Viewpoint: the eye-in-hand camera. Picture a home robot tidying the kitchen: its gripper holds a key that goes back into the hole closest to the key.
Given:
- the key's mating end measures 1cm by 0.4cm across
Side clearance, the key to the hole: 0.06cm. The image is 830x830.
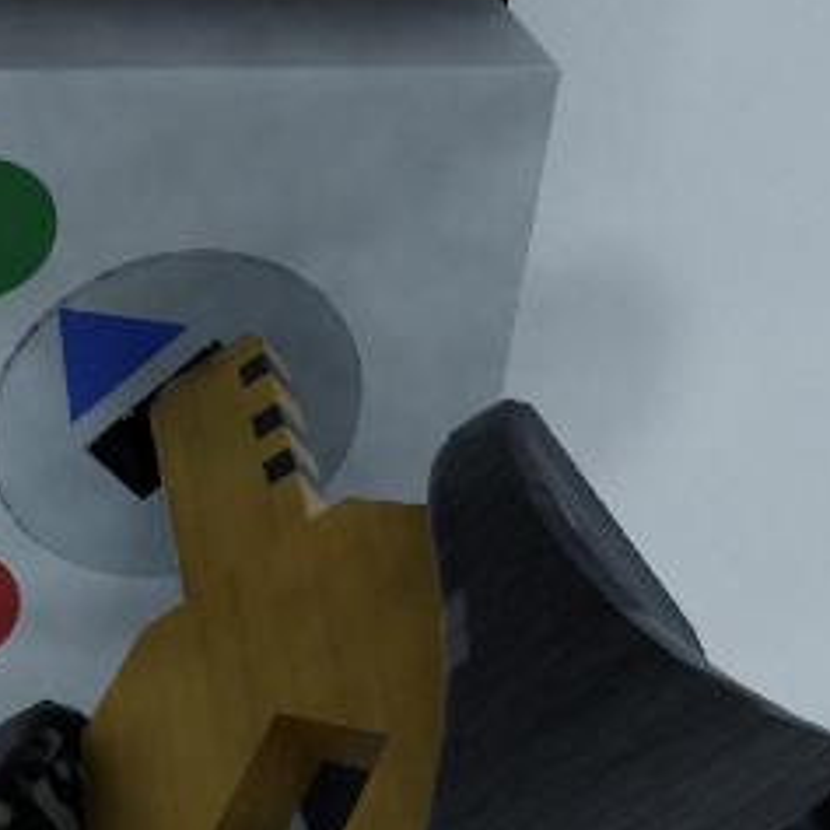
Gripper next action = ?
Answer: Swing the key's back end 6° right, pivoting on its leading end. Roll it 3° counterclockwise, as seen from its back end. Shift the key 4 mm left and 8 mm away from the camera. Then guide it straight in.
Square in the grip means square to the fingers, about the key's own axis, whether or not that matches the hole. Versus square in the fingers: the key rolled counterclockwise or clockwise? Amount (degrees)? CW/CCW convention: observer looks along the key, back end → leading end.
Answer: 1° clockwise
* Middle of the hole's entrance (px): (178, 420)
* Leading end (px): (212, 366)
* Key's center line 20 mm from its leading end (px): (254, 543)
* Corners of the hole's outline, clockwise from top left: (95, 447), (214, 348), (261, 393), (143, 490)
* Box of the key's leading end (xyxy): [151, 319, 273, 411]
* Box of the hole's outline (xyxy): [95, 348, 261, 490]
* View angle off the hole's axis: 37°
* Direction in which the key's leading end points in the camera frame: [-0.15, -0.42, 0.90]
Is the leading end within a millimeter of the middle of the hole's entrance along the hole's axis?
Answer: No
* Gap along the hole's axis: 6 mm
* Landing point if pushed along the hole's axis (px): (193, 321)
